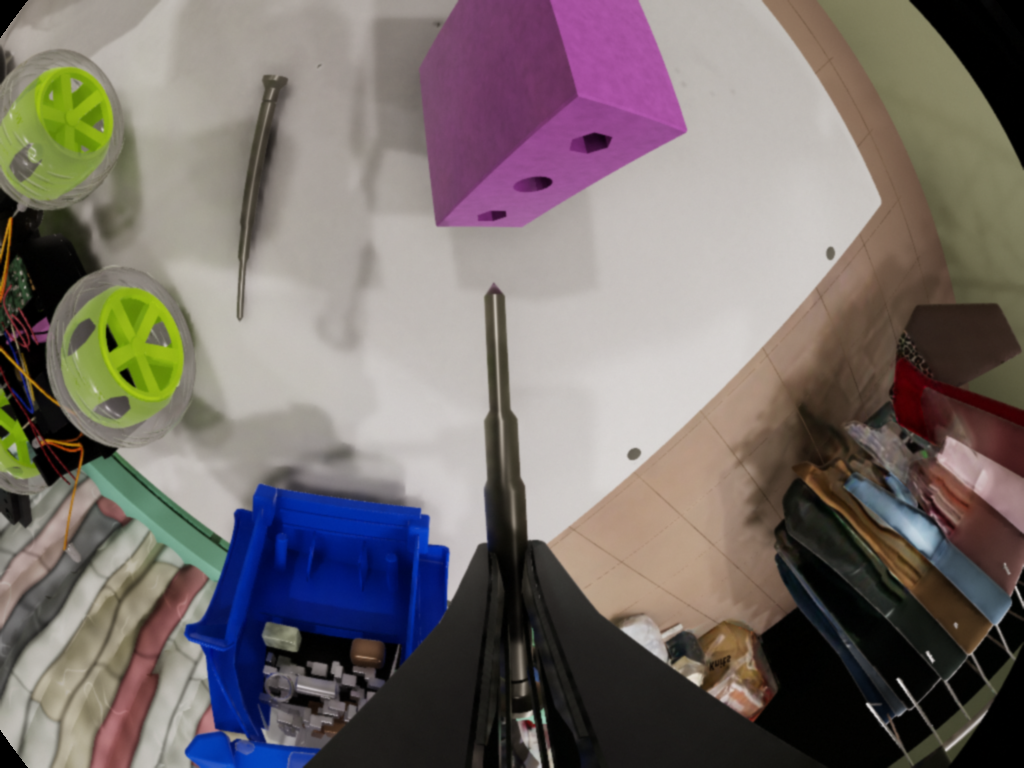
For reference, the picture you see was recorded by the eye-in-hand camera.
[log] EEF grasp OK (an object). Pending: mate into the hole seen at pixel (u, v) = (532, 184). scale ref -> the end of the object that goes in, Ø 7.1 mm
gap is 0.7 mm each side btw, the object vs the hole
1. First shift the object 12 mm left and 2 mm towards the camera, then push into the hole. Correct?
Not yet. That move goes the wrong way. Swing the object's rear end 5 degrees right and 4 degrees away from the camera, pivoting on its leading end. Shift the object 12 mm right and 2 mm towards the camera. Then push it straight in.

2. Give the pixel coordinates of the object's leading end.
(493, 282)

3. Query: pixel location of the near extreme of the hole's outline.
(532, 176)

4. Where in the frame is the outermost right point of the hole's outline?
(552, 182)

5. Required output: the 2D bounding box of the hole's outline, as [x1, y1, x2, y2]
[513, 176, 552, 192]

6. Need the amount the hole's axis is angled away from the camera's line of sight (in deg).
68 degrees

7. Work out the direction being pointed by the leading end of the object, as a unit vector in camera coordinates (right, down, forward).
[-0.05, -1.00, -0.01]

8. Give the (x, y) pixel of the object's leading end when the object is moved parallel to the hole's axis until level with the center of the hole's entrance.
(480, 196)
